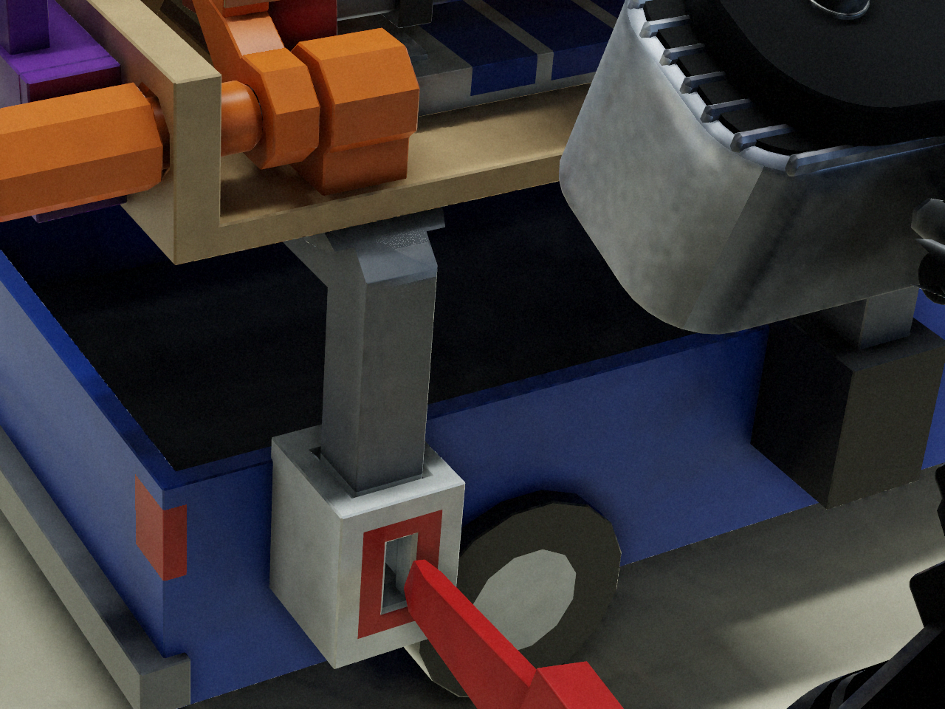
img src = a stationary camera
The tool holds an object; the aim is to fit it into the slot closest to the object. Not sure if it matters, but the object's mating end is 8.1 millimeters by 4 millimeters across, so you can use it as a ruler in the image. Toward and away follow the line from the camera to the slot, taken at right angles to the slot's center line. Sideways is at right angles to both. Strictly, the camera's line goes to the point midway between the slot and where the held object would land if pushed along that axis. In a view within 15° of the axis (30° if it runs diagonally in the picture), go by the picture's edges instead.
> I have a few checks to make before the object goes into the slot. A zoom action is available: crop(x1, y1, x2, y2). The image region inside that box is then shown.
crop(350, 430, 590, 670)
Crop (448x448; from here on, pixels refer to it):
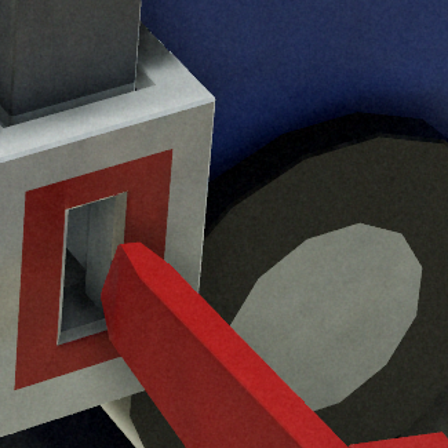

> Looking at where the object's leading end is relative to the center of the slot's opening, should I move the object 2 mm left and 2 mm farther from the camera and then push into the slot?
Not yet. Swing the object's back end 3° right and 3° closer to the camera, pivoting on its leading end. Twist it 12° counterclockwise, as seen from its back end. Then make that move, and guide it straight in.

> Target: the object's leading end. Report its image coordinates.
(118,269)

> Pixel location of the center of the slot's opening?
(92,268)

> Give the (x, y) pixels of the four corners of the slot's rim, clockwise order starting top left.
(71,212), (123,197), (112,322), (61,338)

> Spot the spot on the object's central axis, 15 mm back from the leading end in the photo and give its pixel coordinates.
(203,386)

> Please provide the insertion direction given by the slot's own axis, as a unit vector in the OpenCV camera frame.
[-0.50, -0.50, 0.71]

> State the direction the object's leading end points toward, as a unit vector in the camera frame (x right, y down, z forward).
[-0.48, -0.56, 0.67]

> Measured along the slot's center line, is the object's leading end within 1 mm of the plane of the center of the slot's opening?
No

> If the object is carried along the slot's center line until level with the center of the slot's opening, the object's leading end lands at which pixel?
(96,243)
